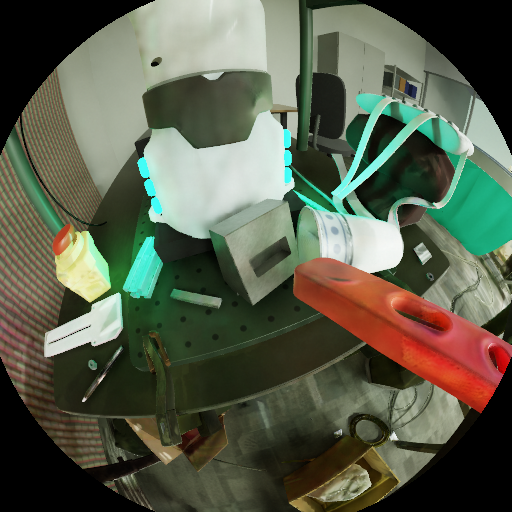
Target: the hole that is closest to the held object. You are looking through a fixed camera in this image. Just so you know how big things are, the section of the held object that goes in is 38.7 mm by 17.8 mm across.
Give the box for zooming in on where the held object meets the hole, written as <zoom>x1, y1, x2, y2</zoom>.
<zoom>180, 130, 480, 430</zoom>
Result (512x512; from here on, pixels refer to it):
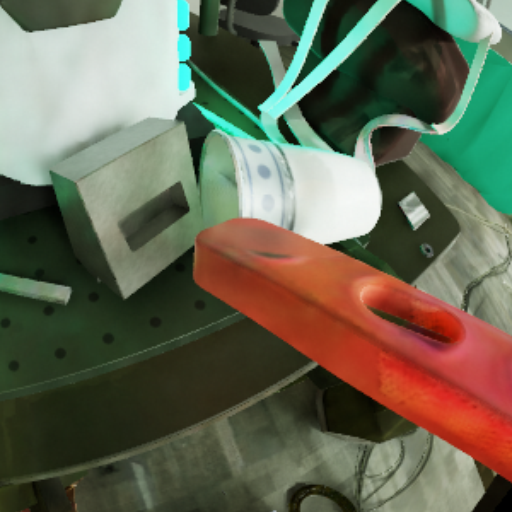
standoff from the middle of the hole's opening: 35 mm
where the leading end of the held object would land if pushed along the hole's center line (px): [157, 214]
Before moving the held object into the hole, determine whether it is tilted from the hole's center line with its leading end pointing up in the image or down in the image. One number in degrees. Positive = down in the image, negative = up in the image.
-1
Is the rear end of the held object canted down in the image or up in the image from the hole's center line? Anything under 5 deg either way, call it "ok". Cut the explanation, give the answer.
ok
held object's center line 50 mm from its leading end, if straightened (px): [333, 299]
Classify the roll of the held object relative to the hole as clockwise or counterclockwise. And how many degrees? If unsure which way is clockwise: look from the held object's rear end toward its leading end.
clockwise, 19 deg
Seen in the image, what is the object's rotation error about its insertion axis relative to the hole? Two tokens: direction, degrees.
clockwise 19
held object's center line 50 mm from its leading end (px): [331, 303]
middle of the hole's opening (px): [156, 216]
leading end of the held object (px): [215, 242]
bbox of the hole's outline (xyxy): [117, 180, 189, 252]
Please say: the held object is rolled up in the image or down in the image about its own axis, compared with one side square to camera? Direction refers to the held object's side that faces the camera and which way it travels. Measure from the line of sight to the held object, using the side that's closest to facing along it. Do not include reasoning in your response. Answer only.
down
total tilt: 1 deg
